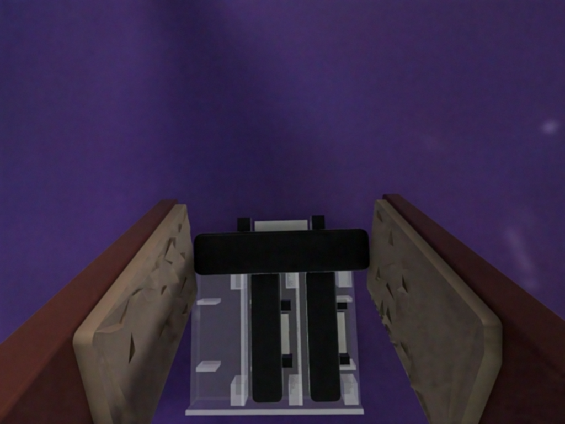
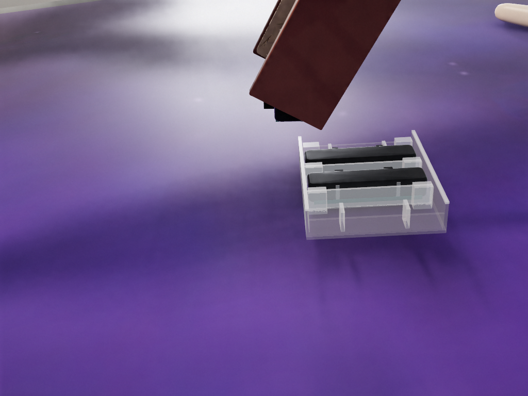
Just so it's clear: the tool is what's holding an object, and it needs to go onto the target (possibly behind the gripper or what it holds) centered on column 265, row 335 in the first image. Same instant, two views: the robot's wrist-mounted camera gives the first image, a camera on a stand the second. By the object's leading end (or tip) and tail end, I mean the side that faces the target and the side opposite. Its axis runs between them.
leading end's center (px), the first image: (281, 244)
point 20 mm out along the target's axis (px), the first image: (258, 353)
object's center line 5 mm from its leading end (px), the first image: (281, 244)
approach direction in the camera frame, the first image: [0.04, 0.15, 0.99]
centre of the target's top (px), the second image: (366, 175)
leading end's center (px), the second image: (283, 102)
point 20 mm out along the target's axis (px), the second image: (367, 120)
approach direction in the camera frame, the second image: [0.06, 0.86, 0.50]
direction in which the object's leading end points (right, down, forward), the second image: [0.02, 0.89, 0.46]
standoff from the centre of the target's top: 25.0 mm
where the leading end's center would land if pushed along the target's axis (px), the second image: (287, 170)
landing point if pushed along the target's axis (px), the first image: (285, 248)
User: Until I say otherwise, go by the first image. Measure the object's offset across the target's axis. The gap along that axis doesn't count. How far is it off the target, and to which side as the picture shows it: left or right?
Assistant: 6.0 mm to the right
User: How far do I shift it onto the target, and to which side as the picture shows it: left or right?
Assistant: 6.0 mm to the left
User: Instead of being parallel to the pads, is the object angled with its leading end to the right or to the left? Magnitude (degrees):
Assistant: right, 0.2°
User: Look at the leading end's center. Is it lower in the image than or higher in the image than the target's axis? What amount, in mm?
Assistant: higher, 26.6 mm
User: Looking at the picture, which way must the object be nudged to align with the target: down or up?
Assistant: Down
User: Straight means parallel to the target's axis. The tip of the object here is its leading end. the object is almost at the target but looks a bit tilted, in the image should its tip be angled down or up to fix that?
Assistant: its tip should be angled down.
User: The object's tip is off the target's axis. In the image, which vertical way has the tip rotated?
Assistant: Up
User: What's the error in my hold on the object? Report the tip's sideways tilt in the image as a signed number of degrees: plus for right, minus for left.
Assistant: -3.3°
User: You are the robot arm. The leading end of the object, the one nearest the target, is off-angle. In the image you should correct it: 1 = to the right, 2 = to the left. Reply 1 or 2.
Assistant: 1
